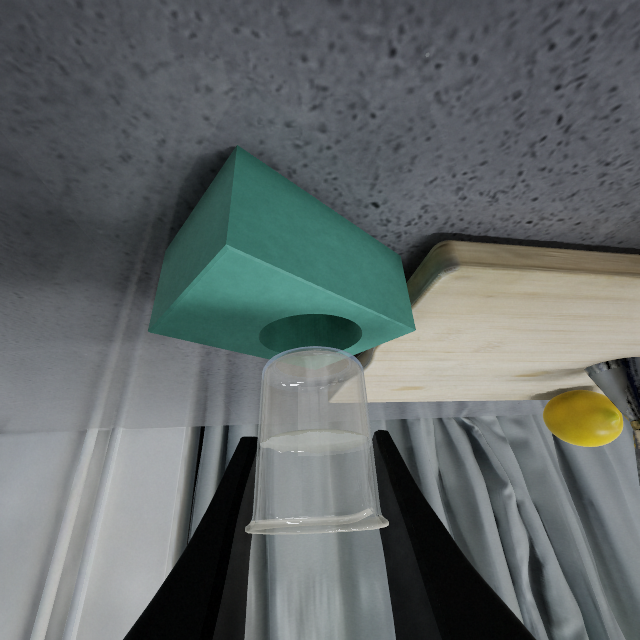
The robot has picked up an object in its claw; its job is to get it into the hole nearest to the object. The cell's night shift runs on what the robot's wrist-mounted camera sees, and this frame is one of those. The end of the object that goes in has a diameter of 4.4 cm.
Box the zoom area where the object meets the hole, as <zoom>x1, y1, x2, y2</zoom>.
<zoom>90, 290, 430, 630</zoom>
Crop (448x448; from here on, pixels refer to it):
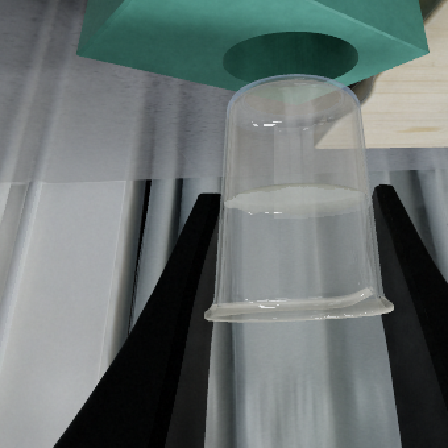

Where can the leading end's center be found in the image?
[293, 97]

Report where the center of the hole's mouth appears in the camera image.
[291, 63]

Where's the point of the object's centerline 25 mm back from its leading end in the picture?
[295, 173]

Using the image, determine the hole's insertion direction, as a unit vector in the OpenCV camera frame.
[-0.05, -0.89, 0.45]

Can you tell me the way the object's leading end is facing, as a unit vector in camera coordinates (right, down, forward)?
[-0.04, -0.85, 0.52]

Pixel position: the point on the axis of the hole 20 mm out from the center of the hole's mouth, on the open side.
[293, 121]

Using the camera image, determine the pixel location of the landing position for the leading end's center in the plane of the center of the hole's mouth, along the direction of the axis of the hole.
[292, 68]

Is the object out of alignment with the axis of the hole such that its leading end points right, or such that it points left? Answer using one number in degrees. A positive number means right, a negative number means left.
1

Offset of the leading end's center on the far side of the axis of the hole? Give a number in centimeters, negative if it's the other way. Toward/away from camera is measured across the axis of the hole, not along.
0.5

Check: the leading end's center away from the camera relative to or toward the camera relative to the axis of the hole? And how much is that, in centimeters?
Away, 0.5 cm

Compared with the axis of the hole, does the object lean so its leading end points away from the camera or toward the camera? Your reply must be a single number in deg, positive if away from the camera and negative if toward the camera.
5

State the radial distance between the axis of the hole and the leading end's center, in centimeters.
0.5 cm
